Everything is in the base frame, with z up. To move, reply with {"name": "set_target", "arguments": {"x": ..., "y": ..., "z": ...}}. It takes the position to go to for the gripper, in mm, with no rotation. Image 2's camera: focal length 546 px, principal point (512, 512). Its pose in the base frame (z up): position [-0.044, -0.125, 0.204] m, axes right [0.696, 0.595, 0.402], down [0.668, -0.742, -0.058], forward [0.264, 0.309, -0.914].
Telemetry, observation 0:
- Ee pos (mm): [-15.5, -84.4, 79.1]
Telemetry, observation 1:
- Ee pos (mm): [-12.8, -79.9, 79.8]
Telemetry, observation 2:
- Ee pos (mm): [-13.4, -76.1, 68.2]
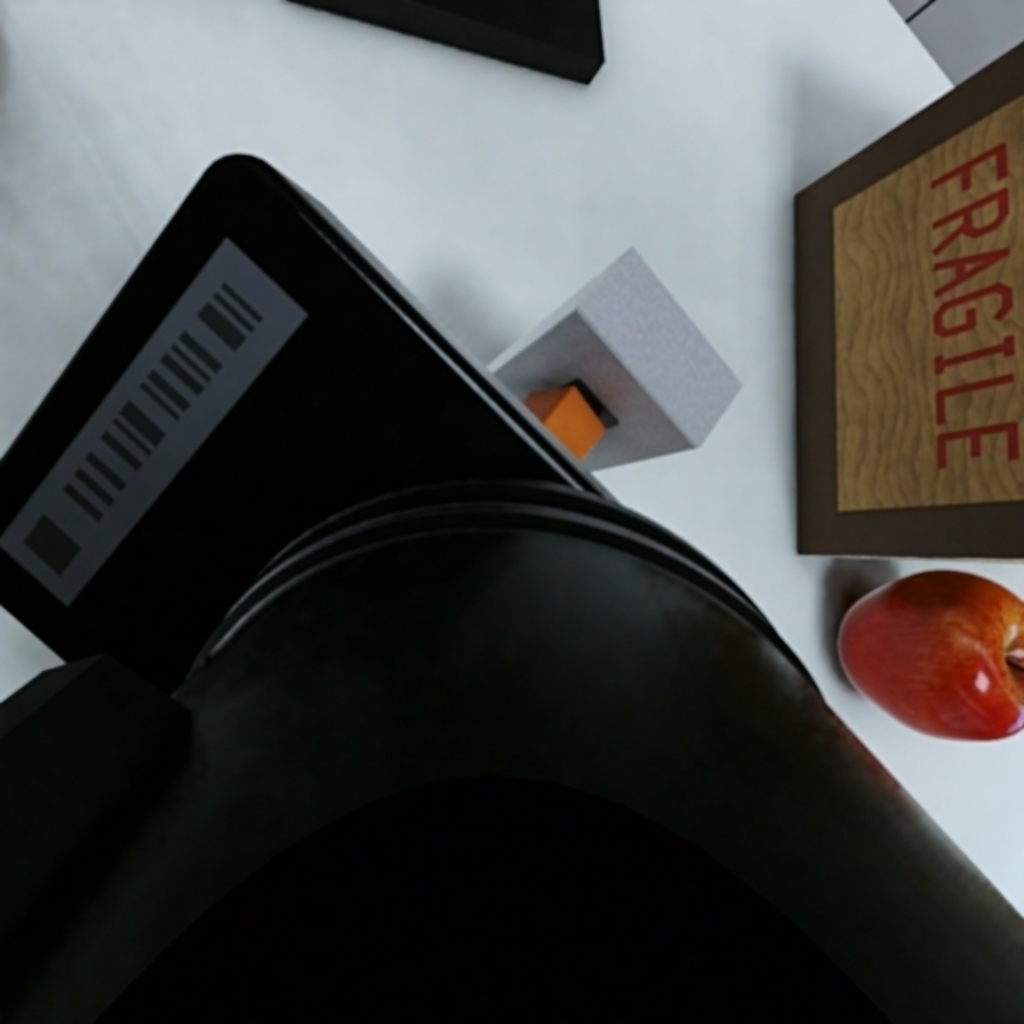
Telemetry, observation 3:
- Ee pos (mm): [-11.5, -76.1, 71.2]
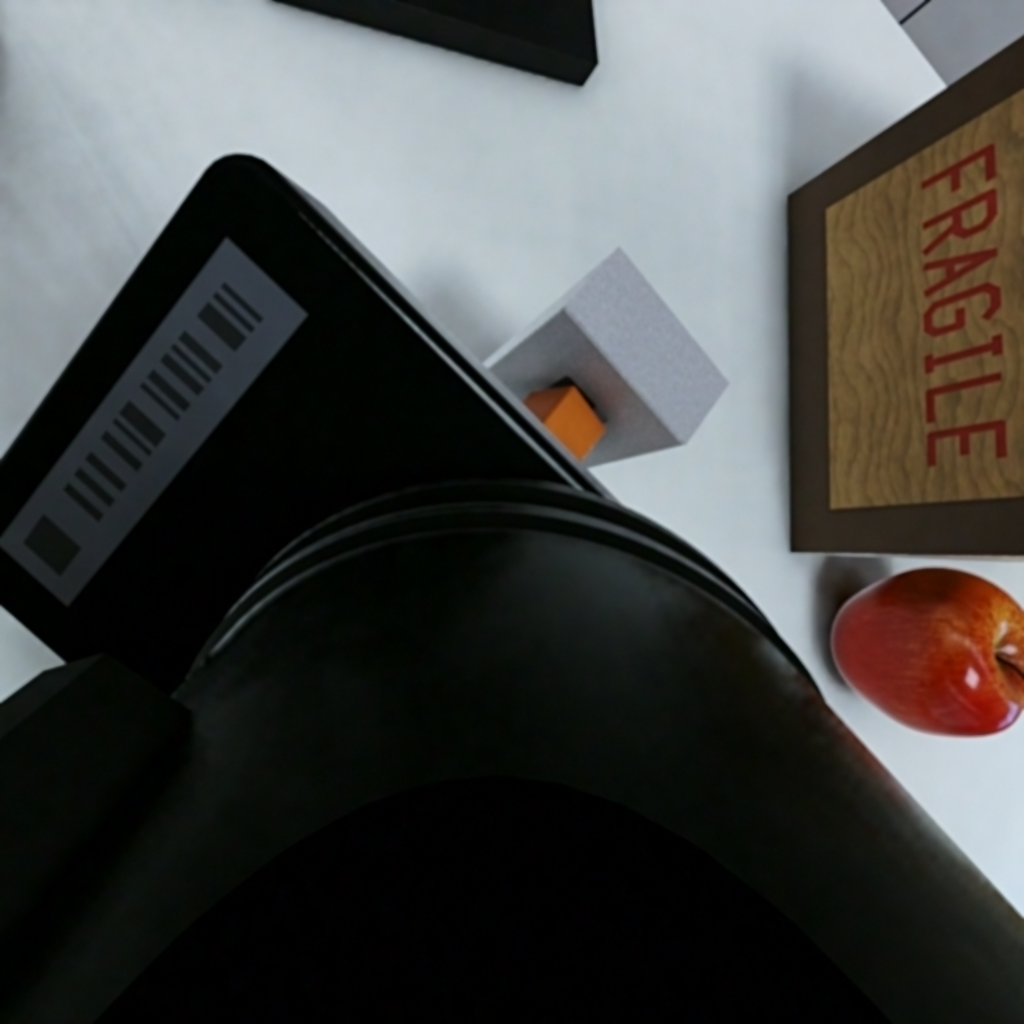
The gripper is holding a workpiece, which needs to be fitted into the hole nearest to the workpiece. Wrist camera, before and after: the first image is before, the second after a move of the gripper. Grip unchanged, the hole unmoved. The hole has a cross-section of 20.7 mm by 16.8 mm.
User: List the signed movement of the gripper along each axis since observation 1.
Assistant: [1.3, 3.8, -8.6]

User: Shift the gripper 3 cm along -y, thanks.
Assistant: {"name": "set_target", "arguments": {"x": -11.5, "y": -106.1, "z": 71.2}}
